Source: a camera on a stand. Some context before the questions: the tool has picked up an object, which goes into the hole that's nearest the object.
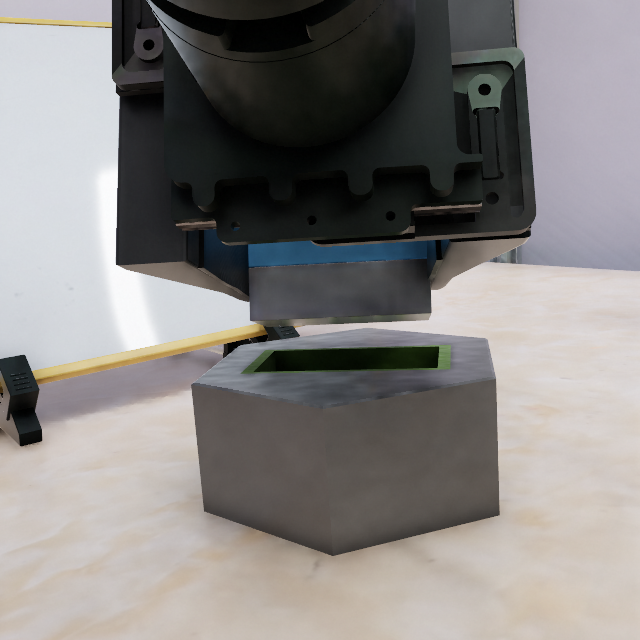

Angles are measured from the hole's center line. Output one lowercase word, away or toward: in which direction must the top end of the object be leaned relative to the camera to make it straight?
toward

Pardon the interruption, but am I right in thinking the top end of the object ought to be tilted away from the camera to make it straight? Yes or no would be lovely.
No

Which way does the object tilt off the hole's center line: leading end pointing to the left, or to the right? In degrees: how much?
1° left

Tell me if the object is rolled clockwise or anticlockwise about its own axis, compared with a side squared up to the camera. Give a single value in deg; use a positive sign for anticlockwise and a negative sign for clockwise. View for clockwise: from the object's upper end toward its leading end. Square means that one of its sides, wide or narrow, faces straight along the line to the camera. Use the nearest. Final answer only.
-5

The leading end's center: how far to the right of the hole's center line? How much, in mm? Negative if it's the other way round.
-1.4

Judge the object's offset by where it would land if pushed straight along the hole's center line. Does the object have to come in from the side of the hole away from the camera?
Yes

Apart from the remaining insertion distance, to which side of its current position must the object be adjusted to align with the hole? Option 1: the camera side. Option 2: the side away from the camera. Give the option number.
1

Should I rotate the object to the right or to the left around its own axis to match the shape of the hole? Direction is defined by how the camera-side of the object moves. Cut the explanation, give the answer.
left

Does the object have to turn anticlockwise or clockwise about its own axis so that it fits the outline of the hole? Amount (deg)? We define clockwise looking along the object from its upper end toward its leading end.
4° clockwise

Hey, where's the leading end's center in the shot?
[343, 320]

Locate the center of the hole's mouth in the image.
[349, 358]

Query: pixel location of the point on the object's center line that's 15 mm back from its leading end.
[341, 280]

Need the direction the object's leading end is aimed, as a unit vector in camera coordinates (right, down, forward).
[0.03, 1.00, -0.08]

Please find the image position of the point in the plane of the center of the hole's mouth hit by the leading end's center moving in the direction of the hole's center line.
[345, 356]
